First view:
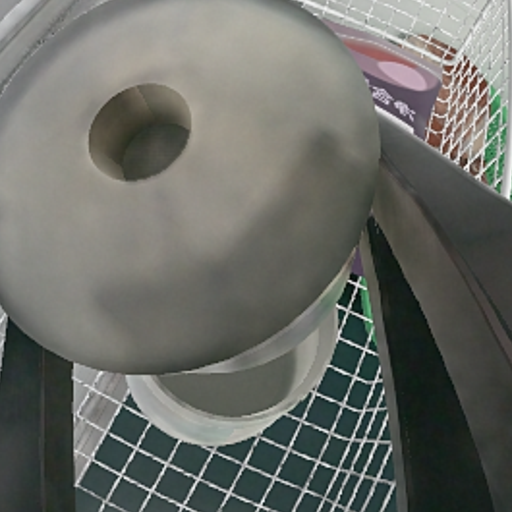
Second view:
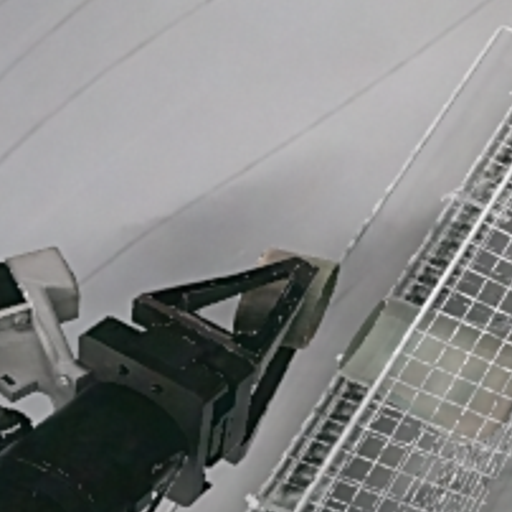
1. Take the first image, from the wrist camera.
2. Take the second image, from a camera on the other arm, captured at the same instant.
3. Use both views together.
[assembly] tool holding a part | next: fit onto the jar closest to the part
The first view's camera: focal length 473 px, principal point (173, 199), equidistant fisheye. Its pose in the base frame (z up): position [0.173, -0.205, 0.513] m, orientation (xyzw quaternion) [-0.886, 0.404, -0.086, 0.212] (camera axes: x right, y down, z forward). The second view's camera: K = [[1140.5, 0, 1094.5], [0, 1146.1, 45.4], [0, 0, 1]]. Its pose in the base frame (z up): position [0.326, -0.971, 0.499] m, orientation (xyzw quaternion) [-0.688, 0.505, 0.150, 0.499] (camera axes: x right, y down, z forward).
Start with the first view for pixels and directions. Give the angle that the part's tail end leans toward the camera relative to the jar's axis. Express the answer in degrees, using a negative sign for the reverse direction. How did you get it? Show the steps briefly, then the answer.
Leading end at (213, 229)
30 mm back along its center line: (156, 154)
If it were straight, that would be at (226, 131)
The difference has a component of 35.1 px toward the camera
At about 7.14 px/mm, that's 35.1 / 7.14 = 4.9 mm
Its tail end leans asin(4.9 / 30) = 9° that way, so its leading end points away from the camera
Final answer: 9

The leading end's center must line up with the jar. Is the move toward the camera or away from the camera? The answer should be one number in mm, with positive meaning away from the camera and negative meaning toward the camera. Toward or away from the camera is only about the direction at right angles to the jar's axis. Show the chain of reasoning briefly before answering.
The first view: leading end at (213, 229), jar at (238, 316)
The second view: leading end at (322, 305), jar at (361, 333)
Let g be the gap along the axis, d the offset away from the first view's camera, and s the offset to the right in the first view
s ≈ -9.5 mm
In the first view it looks 11.6 mm out along the axis: 0.24 g + 0.95 d + 0.19 s = 11.6
In the second view it looks 25.6 mm out along the axis: 0.99 g + 0.03 d - 0.11 s = 25.6
Solving: g = 24.6 mm, d = 7.9 mm
Final answer: -7.9

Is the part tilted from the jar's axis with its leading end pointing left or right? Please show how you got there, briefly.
Leading end at (213, 229)
30 mm back along its center line: (156, 154)
If it were straight, that would be at (226, 131)
The difference has a component of 59.9 px left
At about 8.33 px/mm, that's 59.9 / 8.33 = 7.2 mm
Its tail end leans asin(7.2 / 30) = 14° that way, so its leading end points right
Final answer: right
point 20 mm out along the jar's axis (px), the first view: (250, 292)
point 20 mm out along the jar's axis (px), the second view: (326, 318)
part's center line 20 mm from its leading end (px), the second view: (281, 297)
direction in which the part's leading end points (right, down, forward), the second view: [0.87, 0.30, 0.38]
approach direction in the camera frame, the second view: [0.71, 0.53, 0.46]
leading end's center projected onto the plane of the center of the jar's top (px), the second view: (365, 323)
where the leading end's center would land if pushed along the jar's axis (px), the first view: (206, 271)

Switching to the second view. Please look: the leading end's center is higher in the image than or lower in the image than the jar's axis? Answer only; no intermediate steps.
higher

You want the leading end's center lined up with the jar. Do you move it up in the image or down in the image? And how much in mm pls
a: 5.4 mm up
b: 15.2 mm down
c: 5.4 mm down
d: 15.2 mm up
c

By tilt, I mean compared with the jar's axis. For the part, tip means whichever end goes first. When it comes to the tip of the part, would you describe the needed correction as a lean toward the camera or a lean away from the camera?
Away

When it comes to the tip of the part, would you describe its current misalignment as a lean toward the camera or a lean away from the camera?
Toward
